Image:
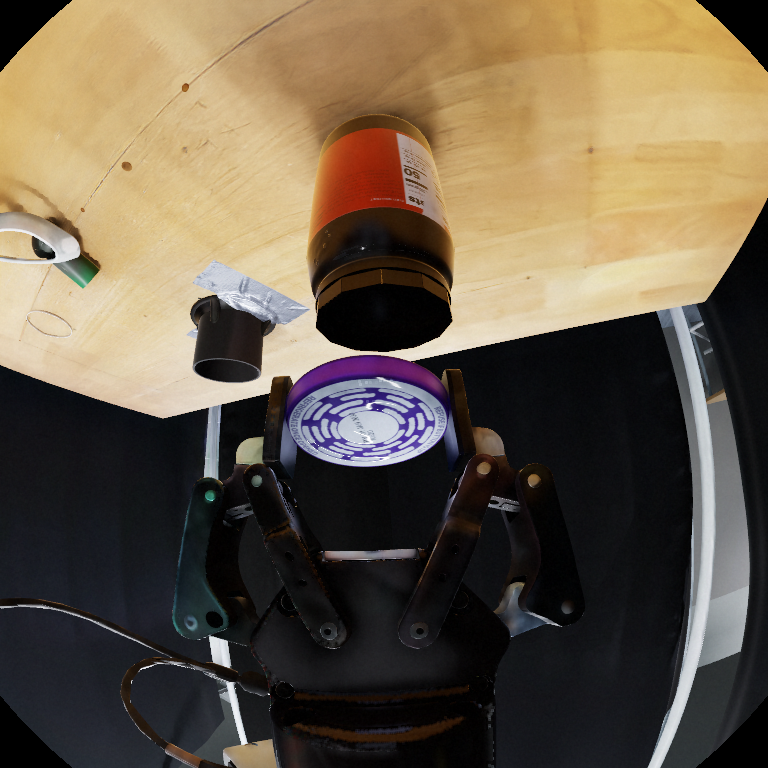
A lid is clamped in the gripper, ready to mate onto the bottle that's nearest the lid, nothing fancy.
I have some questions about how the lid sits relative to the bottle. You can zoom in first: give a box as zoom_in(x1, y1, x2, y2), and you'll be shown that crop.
zoom_in(170, 210, 480, 520)
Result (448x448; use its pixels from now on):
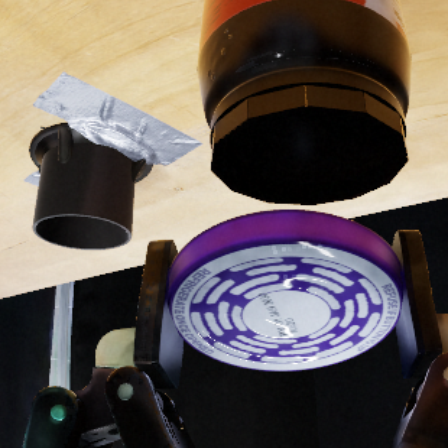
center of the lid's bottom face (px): [285, 291]
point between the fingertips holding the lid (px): [283, 233]

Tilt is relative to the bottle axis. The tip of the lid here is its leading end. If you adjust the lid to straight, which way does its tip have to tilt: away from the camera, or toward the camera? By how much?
Toward the camera, 21 degrees

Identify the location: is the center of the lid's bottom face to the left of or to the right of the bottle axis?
left

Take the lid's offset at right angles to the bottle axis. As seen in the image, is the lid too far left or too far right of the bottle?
Too far left
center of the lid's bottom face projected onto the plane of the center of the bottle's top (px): [281, 176]
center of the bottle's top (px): [310, 165]
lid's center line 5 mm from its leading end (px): [286, 306]

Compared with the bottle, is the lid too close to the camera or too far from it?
Too far

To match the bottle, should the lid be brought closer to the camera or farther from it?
Closer
